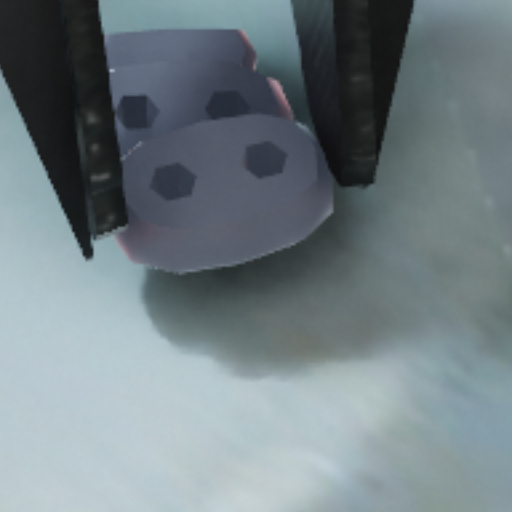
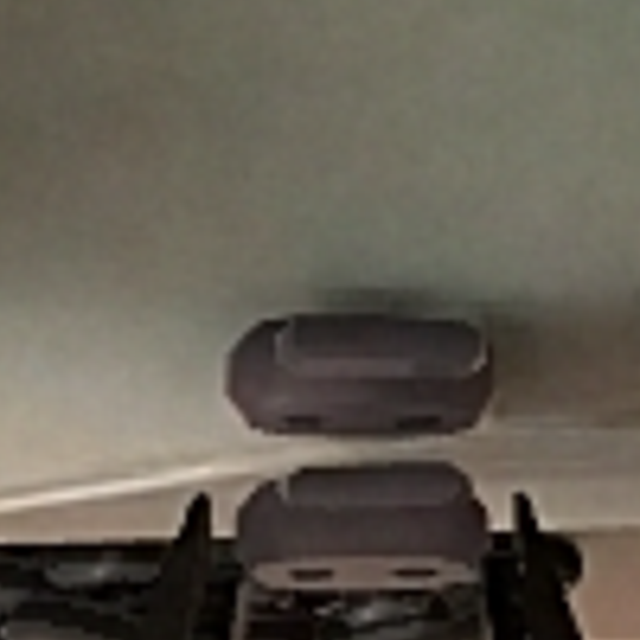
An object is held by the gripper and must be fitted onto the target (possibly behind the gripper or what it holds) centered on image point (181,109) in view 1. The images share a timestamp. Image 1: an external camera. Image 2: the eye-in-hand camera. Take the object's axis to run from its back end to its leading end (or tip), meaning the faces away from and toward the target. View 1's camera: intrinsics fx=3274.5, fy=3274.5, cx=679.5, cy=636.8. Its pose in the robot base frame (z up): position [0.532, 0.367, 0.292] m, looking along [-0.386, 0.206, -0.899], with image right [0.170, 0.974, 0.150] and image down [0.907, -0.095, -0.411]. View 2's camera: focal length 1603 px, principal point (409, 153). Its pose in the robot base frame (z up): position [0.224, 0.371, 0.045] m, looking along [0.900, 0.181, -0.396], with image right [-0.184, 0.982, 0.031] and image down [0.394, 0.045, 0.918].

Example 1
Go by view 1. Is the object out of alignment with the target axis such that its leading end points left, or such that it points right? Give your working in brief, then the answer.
Leading end at (220, 215)
10 mm back along its center line: (218, 152)
If it were straight, that would be at (222, 159)
The difference has a component of 4.4 px left
At about 10.7 px/mm, that's 4.4 / 10.7 = 0.4 mm
Its back end leans asin(0.4 / 10) = 2° that way, so its leading end points right
So: Right

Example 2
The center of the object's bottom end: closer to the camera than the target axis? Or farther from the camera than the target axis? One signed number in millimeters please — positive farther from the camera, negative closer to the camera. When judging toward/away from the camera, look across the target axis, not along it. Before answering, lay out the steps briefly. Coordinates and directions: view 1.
View 1: leading end at (220, 215), target at (181, 109)
View 2: leading end at (361, 492), target at (363, 421)
Let g be the gap along the axis, d the offset away from view 1's camera, and s the offset to the right in view 1
s ≈ 4.1 mm
In view 1 it looks -10.0 mm out along the axis: 0.55 g + 0.84 d - 0.01 s = -10.0
In view 2 it looks 6.2 mm out along the axis: 0.97 g - 0.23 d + 0.07 s = 6.2
Solving: g = 2.8 mm, d = -13.7 mm
So: -13.7

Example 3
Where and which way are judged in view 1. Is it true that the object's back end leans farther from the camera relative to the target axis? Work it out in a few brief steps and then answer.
If it were straight, the object would be seen about 32° from end-on
It's seen about 36° from end-on
Its back end leans 36 - 32 = 4° farther from the camera, so its leading end points closer to the camera
So: Yes

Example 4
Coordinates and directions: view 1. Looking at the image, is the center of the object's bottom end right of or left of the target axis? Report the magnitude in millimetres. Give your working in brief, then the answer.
Leading end at (220, 215), target at (181, 109)
Gap along the axis ≈ 2.8 mm
Pushed straight on, it lands at (219, 230)
Its miss has a component of 41.6 px right
Scale that way ≈ 10.25 px/mm
Offset = 41.6 / 10.25 = 4.1 mm
So: 4.1 mm right
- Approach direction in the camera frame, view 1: [-0.15, 0.41, 0.90]
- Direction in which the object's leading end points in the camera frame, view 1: [-0.11, 0.47, 0.87]
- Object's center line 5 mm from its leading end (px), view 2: (361, 548)
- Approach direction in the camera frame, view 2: [-0.03, -0.92, 0.40]
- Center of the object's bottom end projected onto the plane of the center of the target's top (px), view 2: (361, 460)
